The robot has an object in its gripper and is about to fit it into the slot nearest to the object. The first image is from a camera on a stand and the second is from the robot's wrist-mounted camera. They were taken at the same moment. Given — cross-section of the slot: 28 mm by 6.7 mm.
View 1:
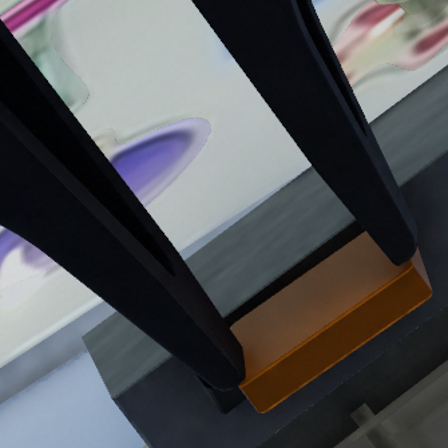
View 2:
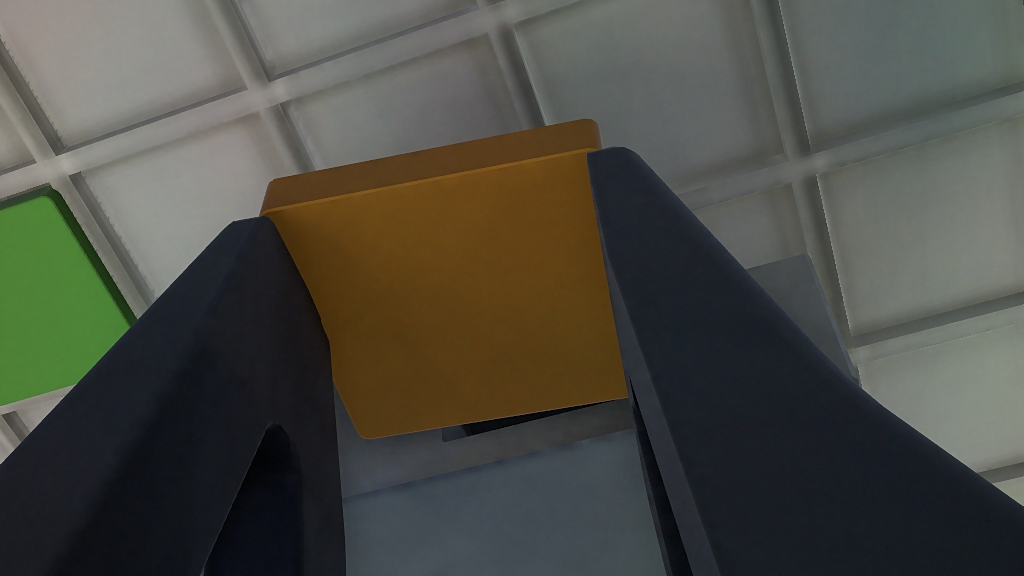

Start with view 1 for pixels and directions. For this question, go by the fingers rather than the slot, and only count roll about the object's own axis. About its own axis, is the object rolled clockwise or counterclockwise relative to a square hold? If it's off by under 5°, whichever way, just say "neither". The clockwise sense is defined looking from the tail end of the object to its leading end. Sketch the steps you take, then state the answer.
Across its leading end, its midline runs from [238, 340] to [405, 223]
Square in the fingers, that would run from [240, 342] to [403, 222]
So it's rolled about 1° clockwise
Final answer: neither
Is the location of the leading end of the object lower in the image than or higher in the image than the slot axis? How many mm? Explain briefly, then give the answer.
Leading end at [321, 282], slot at [295, 331]
Gap along the axis ≈ 4.7 mm
Pushed straight in, it lands at [316, 275]
Its miss has a component of 55.2 px up in the image
Scale that way ≈ 7.63 px/mm
Offset = 55.2 / 7.63 = 7.2 mm
Final answer: higher, 7.2 mm
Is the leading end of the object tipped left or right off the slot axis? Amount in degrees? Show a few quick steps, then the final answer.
Leading end at [321, 282]
20 mm back along its center line: [332, 327]
If it were straight, that would be at [347, 313]
The difference has a component of 14.3 px left
At about 8.06 px/mm, that's 14.3 / 8.06 = 1.8 mm
Its tail end leans asin(1.8 / 20) = 5° that way, so its leading end points right
Final answer: right, 5°
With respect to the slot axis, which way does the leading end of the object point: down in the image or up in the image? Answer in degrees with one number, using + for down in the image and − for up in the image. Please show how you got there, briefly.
Leading end at [321, 282]
20 mm back along its center line: [332, 327]
If it were straight, that would be at [347, 313]
The difference has a component of 14.2 px down in the image
At about 7.99 px/mm, that's 14.2 / 7.99 = 1.8 mm
Its tail end leans asin(1.8 / 20) = 5° that way, so its leading end points up in the image
Final answer: -5
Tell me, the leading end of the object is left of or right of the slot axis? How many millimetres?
right, 2.6 mm
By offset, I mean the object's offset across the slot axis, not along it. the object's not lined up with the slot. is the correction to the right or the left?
to the left
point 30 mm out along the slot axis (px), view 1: [332, 380]
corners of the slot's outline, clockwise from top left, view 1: [193, 375], [367, 245], [397, 286], [223, 416]
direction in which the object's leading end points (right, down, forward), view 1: [-0.03, -0.28, 0.96]
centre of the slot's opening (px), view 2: [579, 381]
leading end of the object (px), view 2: [500, 400]
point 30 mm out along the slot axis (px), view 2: [468, 128]
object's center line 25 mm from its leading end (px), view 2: [429, 174]
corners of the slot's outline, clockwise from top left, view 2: [443, 391], [717, 320], [731, 371], [441, 443]
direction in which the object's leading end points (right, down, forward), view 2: [0.20, 0.74, 0.64]
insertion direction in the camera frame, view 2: [0.32, 0.70, 0.63]
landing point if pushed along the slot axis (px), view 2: [517, 432]
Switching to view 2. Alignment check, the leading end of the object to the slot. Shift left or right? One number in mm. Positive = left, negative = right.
-7.3
